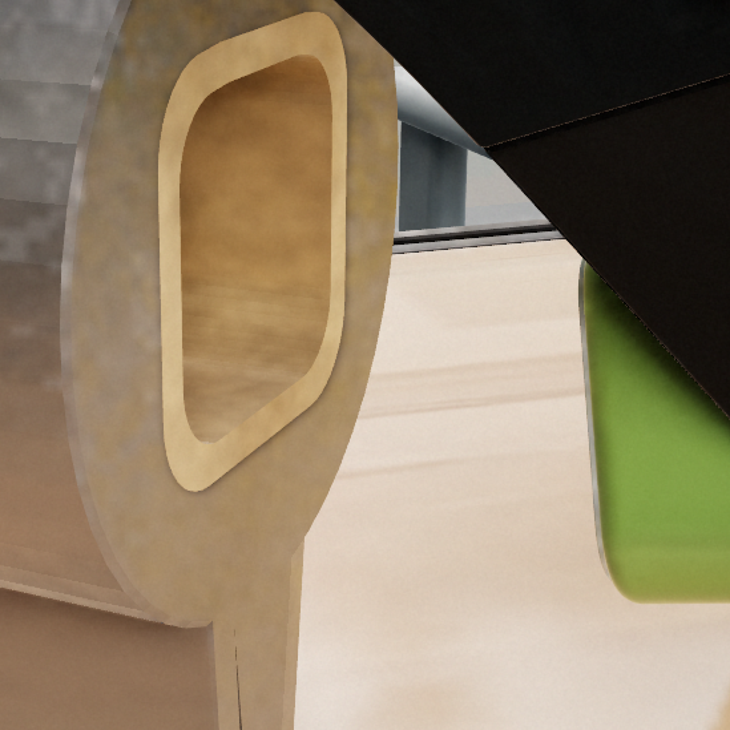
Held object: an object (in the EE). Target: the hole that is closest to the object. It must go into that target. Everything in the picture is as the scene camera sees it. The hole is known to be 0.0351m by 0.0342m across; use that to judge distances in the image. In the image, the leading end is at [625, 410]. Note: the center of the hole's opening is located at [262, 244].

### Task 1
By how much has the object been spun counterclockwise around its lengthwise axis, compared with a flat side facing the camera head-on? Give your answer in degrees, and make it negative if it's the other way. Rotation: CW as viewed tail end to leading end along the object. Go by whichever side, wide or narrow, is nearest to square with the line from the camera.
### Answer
2
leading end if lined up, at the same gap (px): [646, 287]

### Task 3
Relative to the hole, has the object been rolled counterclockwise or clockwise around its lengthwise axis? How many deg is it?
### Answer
16° clockwise

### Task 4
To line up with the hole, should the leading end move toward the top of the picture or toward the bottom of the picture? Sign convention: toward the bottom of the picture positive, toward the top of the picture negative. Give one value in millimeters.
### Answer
-11.0

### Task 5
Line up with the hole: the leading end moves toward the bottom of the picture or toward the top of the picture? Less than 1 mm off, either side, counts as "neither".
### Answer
up
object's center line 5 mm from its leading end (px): [683, 406]
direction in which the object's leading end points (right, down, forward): [-0.88, 0.07, 0.47]

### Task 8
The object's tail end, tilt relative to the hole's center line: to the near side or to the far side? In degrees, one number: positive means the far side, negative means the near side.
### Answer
0

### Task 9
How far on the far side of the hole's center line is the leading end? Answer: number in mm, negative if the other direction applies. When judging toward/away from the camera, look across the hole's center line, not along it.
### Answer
-1.7

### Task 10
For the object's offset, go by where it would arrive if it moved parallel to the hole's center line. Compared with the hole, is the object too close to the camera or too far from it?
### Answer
Too close

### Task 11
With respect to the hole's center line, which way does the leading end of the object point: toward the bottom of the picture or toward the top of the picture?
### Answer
down

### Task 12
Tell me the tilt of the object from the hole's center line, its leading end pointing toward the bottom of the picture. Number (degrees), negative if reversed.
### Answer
12
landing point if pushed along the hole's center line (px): [240, 355]
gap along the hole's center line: 37.2 mm
